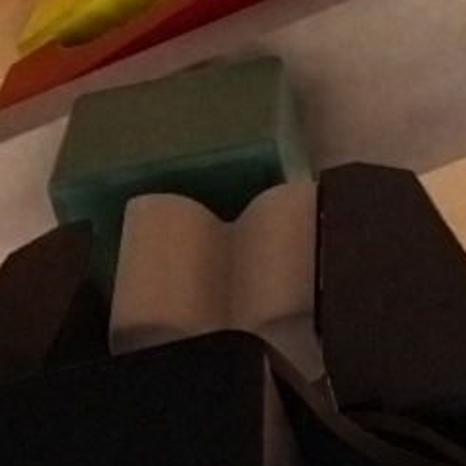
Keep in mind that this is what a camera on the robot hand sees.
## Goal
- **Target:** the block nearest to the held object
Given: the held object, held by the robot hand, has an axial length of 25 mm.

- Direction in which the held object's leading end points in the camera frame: [-0.01, -0.55, 0.84]
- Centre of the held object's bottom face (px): (235, 267)
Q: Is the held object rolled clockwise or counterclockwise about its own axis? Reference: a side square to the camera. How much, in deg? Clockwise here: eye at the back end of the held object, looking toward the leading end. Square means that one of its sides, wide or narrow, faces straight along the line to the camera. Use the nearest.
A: Counterclockwise, 6°
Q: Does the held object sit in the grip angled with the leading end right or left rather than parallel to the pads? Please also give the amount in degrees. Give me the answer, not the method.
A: 0°
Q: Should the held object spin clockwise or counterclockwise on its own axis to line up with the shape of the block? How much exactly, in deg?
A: Counterclockwise, 8°
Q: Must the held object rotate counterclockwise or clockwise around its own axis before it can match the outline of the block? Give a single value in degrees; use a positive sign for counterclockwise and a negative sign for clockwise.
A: 8
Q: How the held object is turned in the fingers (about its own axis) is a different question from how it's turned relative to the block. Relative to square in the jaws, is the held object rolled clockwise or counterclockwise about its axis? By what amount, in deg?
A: Clockwise, 12°
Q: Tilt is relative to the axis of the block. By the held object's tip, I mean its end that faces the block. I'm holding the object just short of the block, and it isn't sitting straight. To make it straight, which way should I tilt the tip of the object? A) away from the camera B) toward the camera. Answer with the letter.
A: A
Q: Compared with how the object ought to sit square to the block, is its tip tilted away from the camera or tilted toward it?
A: Toward it
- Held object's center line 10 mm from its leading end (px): (234, 318)
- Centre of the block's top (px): (184, 265)
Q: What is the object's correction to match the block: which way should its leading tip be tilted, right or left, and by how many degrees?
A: Right, 2 degrees
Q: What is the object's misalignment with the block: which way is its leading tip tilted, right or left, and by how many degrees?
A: Left, 2 degrees
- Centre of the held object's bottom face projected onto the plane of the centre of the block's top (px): (237, 247)
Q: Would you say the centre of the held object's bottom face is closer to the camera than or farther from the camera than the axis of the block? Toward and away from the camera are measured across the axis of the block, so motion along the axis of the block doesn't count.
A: Closer
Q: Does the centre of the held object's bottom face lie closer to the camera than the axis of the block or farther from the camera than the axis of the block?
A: Closer
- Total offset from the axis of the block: 7.1 mm
